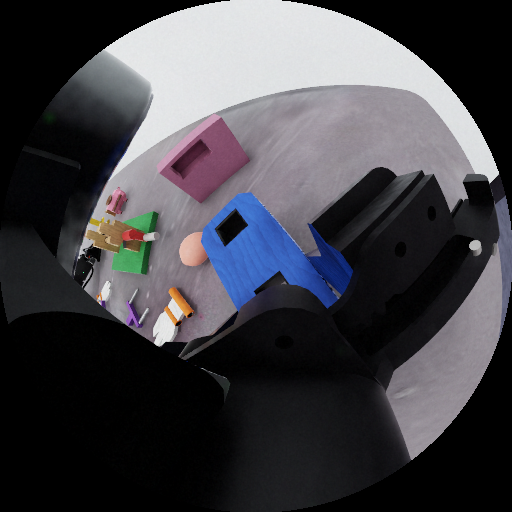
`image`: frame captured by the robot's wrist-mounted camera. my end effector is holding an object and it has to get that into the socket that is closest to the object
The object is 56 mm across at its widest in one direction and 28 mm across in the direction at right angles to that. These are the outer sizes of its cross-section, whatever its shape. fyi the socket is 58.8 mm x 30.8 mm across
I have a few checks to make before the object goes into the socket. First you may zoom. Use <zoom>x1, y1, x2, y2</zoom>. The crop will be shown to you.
<zoom>90, 120, 330, 360</zoom>
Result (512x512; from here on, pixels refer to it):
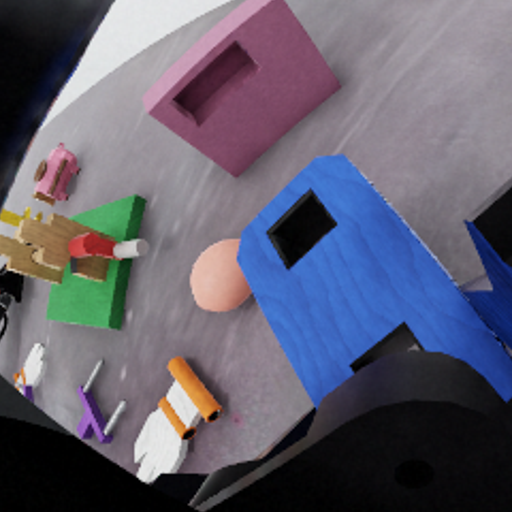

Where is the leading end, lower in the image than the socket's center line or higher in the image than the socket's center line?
higher

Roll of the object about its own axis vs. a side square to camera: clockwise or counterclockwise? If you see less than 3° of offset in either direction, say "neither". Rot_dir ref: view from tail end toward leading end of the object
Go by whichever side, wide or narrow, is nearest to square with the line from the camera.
counterclockwise

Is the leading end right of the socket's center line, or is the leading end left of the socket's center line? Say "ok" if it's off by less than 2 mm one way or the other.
left

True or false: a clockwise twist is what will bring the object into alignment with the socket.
True

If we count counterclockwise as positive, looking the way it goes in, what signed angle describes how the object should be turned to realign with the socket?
-5°

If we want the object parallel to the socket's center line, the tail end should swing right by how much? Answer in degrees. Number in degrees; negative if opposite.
+1
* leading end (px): (297, 207)
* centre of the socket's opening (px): (216, 84)
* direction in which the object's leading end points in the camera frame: [-0.52, -0.75, 0.40]
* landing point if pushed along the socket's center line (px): (205, 78)
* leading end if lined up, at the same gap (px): (312, 213)
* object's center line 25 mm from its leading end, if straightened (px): (329, 250)
